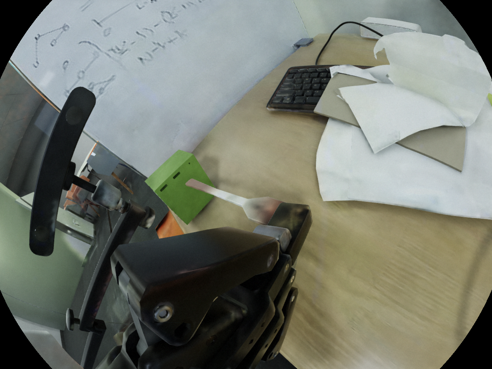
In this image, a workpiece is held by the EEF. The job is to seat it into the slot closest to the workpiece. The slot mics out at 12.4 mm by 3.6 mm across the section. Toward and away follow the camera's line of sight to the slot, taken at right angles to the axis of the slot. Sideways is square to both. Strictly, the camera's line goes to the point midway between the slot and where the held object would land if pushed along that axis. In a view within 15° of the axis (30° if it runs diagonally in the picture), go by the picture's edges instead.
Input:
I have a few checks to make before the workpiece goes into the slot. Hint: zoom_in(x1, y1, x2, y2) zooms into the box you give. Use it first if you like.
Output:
zoom_in(150, 140, 250, 240)
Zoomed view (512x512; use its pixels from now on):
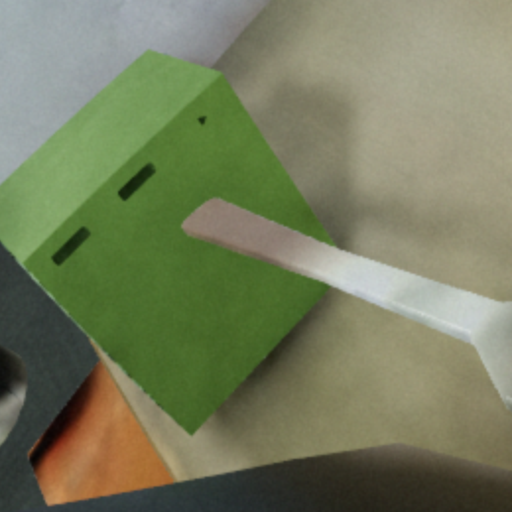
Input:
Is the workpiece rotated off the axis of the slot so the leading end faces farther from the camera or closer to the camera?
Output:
Farther
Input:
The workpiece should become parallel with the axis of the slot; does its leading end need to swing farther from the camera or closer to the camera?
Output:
Closer
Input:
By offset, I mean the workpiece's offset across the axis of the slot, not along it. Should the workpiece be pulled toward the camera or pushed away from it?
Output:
pulled
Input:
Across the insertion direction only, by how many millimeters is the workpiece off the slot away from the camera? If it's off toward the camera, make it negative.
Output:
+3 mm
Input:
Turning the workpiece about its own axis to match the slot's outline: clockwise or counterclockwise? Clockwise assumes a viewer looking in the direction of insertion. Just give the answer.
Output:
Counterclockwise
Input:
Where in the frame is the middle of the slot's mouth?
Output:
x=137, y=181
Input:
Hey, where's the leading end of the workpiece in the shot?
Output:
x=197, y=214
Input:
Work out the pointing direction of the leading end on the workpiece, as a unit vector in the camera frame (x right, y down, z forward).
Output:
[-0.68, -0.18, 0.71]
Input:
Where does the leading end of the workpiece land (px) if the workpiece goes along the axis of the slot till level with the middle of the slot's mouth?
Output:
x=147, y=185
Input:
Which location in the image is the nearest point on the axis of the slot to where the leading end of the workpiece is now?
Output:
x=186, y=210
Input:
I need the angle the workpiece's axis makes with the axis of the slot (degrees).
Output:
7°
